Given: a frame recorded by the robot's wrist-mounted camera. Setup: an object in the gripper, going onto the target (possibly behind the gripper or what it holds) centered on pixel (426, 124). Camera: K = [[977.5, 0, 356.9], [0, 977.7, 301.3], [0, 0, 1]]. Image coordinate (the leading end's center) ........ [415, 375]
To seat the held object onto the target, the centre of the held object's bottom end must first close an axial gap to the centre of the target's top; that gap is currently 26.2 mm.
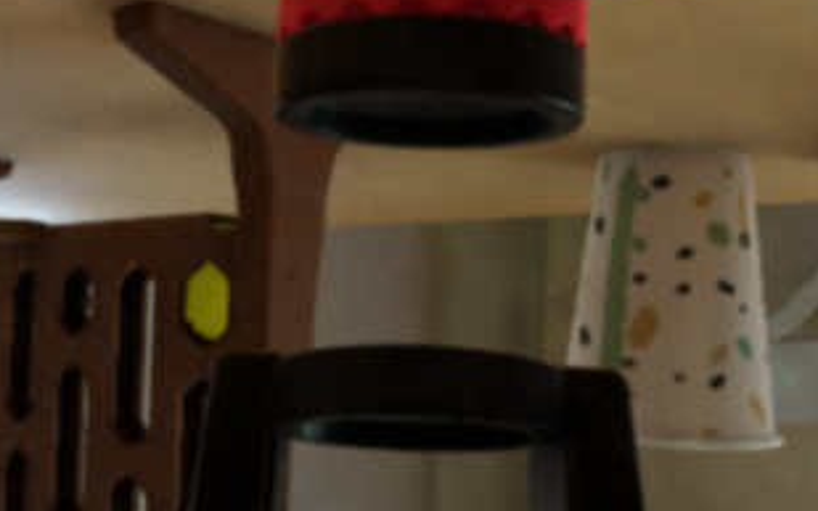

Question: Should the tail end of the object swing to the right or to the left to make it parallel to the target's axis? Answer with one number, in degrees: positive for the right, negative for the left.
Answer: -0.5
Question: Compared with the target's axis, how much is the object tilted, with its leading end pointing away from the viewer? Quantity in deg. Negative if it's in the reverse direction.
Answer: 13.8
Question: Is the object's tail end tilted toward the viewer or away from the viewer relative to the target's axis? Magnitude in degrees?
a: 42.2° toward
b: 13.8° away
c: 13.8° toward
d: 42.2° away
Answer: c
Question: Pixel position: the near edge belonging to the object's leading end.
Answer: [416, 343]
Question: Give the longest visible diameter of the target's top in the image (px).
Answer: 309
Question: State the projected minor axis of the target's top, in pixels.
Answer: 63
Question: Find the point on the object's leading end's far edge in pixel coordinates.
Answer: [415, 399]
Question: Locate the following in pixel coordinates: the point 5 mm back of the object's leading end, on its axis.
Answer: [414, 422]
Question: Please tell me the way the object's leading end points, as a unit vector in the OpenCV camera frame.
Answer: [0.04, -0.97, 0.25]
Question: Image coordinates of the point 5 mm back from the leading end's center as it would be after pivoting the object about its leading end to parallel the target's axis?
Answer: [414, 423]
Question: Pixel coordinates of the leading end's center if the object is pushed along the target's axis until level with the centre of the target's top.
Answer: [424, 127]
